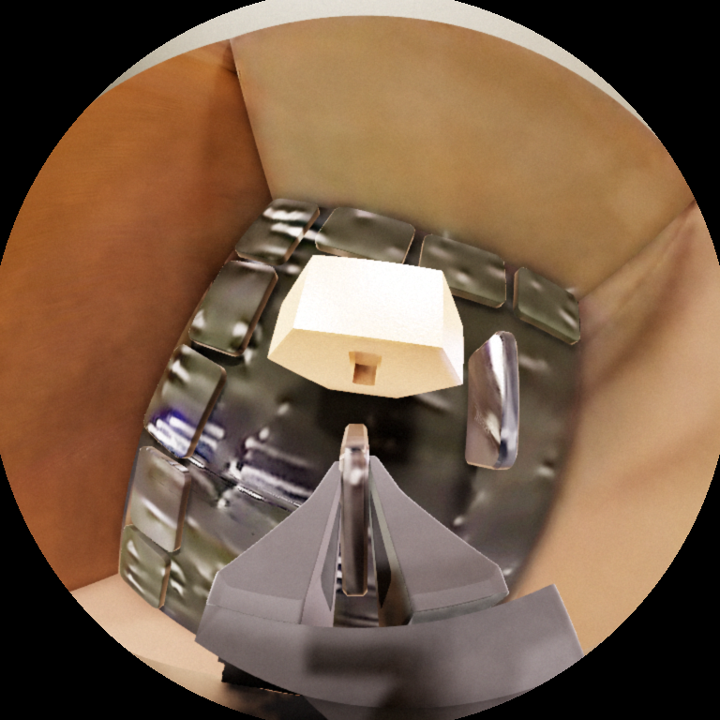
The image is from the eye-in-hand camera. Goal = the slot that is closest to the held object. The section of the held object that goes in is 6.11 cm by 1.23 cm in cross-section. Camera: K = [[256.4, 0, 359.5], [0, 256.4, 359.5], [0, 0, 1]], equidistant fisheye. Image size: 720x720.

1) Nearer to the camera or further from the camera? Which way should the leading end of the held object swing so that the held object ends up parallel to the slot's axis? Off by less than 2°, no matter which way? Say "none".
Further
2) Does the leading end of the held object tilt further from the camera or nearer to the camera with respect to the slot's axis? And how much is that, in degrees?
14° nearer
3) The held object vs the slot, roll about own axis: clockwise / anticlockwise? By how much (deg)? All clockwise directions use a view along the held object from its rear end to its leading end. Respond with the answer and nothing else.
1° clockwise
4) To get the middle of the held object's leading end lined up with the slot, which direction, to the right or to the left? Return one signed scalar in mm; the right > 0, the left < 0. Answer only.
0.2
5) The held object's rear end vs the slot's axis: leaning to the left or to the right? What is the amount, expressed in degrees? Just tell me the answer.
8° right
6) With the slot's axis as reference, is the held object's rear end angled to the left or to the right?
Right
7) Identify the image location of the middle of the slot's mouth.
[364, 372]
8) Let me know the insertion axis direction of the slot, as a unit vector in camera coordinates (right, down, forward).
[0.14, -0.95, 0.29]
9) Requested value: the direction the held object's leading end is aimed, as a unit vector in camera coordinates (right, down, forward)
[0.00, -1.00, 0.05]
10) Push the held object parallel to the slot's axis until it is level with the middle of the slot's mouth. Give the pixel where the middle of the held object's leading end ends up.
[363, 372]
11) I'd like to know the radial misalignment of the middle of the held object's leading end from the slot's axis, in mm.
0.5
